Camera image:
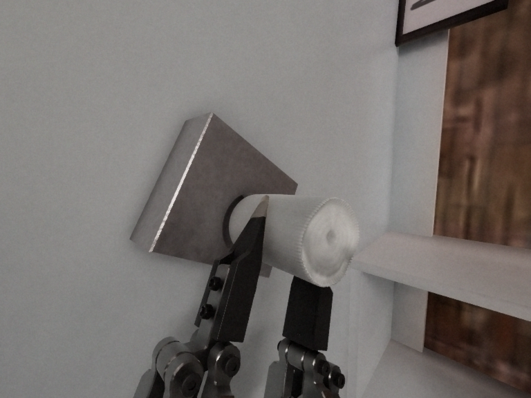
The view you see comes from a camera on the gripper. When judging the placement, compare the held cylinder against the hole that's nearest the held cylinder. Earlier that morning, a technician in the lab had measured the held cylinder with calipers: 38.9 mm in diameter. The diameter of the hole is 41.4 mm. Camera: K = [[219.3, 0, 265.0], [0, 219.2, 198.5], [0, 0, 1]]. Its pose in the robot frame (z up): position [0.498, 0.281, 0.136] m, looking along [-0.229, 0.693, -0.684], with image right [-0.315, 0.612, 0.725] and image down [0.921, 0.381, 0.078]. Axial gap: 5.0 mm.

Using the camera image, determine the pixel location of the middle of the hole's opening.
(247, 224)
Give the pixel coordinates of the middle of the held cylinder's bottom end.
(254, 223)
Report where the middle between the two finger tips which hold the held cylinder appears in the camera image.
(291, 212)
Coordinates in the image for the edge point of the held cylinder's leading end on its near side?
(228, 217)
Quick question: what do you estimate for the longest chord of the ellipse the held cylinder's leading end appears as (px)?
59 px
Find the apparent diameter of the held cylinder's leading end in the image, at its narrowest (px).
48 px
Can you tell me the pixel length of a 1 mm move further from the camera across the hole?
1.1
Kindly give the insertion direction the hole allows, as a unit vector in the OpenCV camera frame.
[-0.73, -0.08, 0.68]
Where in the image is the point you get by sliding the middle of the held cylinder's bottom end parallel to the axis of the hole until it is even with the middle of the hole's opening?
(249, 222)
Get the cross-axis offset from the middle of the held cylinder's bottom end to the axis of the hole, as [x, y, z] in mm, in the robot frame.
[1.2, -0.6, 0.0]
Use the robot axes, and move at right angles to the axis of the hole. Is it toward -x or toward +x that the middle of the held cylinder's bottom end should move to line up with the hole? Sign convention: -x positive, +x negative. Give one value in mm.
-1.2
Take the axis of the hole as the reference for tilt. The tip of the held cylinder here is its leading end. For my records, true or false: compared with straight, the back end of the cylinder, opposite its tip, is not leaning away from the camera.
True
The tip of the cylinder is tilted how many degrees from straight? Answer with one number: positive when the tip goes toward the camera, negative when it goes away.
-13°
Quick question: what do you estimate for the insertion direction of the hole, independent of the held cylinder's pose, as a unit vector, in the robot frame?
[0.00, 0.00, -1.00]
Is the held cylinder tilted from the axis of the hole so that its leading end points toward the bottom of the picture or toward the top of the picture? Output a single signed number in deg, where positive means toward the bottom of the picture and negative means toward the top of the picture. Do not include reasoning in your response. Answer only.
0
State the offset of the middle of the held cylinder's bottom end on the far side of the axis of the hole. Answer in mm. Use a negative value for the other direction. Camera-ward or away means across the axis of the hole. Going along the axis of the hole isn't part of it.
0.8
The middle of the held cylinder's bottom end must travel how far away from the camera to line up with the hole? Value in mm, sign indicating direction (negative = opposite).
-0.8
